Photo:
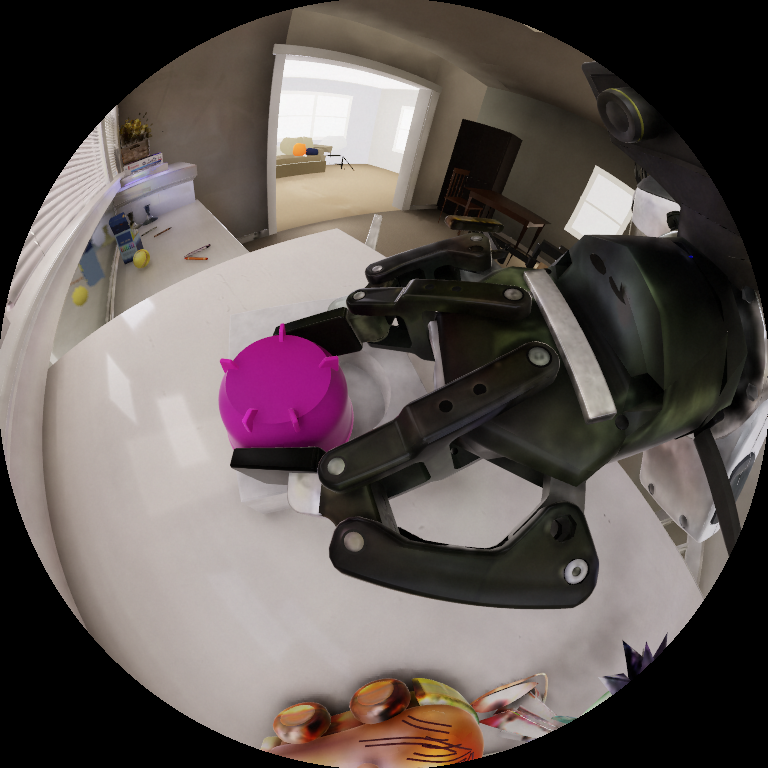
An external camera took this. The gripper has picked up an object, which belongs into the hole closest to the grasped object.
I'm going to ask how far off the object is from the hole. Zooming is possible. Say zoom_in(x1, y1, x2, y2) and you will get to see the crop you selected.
zoom_in(140, 260, 450, 570)
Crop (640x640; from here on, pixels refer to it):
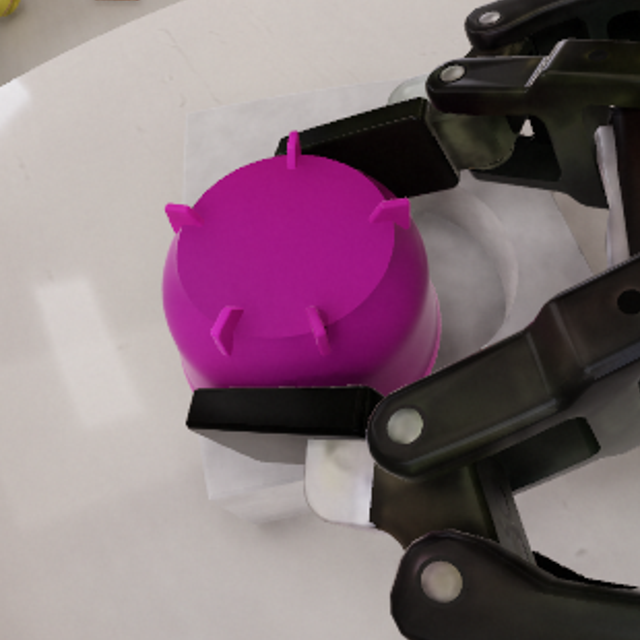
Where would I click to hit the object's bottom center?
(306, 321)
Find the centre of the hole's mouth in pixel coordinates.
(393, 261)
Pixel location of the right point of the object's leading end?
(438, 306)
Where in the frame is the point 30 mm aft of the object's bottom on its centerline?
(283, 240)
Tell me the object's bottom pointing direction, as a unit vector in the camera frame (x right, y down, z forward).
[-0.16, 0.57, 0.80]
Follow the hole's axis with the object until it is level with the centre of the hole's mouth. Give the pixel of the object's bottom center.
(310, 336)
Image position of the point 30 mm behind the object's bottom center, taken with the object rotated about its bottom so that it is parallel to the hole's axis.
(285, 241)
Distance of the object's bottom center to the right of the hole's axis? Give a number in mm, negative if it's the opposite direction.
-22
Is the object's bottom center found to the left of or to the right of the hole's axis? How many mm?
Left, 22 mm
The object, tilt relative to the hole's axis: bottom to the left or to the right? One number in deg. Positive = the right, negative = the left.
0.6
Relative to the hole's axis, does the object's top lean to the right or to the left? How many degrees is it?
Left, 0.6°
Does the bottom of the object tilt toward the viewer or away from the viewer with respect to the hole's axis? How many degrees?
Toward, 0.3°
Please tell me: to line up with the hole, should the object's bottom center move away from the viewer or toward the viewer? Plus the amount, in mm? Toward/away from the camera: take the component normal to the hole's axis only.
Away, 19 mm
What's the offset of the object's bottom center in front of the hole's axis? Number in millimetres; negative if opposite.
19
